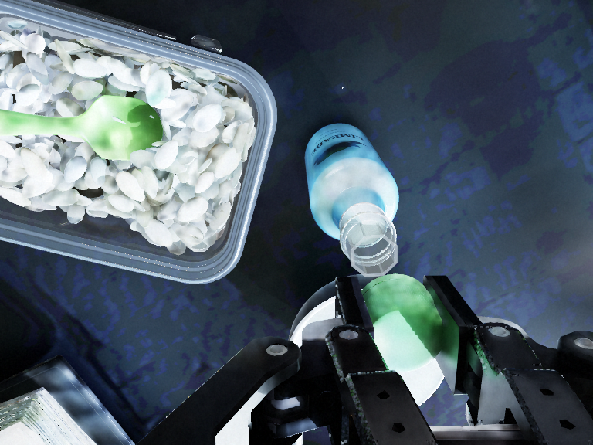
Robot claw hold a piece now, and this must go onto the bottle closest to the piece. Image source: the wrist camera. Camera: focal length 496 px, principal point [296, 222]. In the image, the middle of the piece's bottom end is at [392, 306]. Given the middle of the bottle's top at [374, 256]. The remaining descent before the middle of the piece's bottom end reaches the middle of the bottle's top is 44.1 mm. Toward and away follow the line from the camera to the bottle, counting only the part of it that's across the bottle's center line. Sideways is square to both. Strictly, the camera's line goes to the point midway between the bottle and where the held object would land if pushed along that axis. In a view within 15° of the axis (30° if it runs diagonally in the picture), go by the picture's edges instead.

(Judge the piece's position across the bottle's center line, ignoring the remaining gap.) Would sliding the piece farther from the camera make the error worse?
No
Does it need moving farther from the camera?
Yes.
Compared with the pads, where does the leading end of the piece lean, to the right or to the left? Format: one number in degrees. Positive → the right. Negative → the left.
-0.3
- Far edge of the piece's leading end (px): [402, 335]
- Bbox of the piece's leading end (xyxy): [355, 273, 430, 336]
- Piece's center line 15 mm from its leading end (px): [401, 333]
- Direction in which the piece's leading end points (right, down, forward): [-0.01, -0.40, 0.91]
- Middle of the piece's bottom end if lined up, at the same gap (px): [395, 314]
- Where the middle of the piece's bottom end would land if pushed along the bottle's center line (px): [371, 248]
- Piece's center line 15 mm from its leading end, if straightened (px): [402, 332]
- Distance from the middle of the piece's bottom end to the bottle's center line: 3.6 mm
